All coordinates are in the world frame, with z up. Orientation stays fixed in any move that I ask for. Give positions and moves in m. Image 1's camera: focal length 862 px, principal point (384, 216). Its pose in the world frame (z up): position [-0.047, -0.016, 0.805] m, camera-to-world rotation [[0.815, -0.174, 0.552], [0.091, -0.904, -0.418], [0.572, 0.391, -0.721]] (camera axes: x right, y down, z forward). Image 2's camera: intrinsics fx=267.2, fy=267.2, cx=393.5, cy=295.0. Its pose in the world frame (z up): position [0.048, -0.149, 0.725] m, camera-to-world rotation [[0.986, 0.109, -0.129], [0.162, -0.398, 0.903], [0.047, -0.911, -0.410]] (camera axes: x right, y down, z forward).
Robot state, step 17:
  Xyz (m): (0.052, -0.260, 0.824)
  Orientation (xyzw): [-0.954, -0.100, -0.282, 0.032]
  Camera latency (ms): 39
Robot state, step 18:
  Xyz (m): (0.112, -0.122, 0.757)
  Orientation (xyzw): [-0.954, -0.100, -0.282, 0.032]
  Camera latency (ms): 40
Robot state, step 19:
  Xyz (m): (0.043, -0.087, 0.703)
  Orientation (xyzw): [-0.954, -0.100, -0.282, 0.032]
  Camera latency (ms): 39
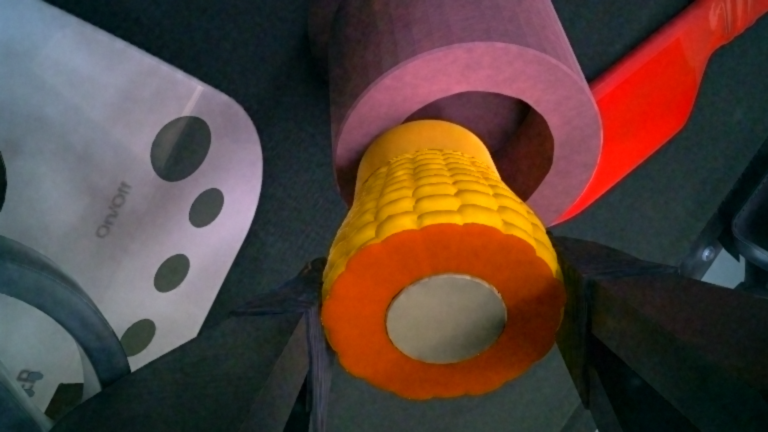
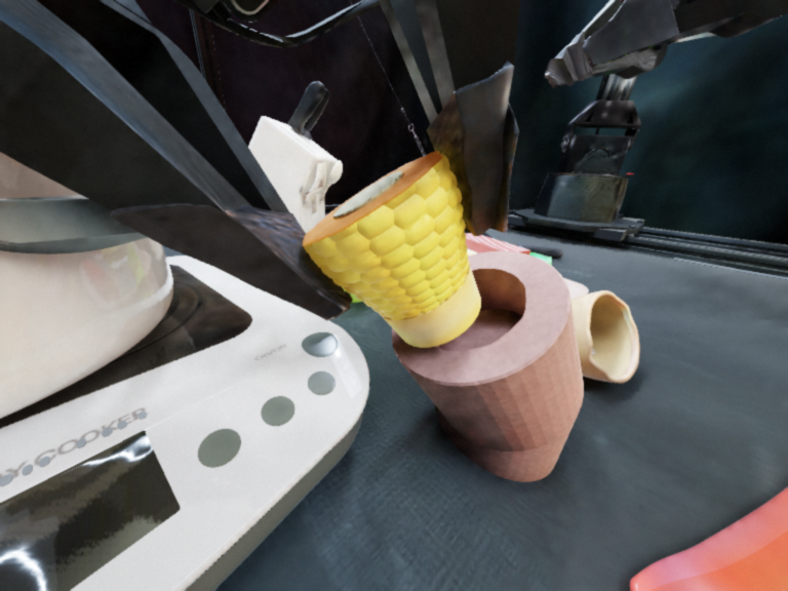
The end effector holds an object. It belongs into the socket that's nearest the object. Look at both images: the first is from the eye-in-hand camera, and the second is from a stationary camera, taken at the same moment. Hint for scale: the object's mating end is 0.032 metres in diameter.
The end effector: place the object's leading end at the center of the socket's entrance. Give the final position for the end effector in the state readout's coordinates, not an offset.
(0.051, -0.084, 0.706)
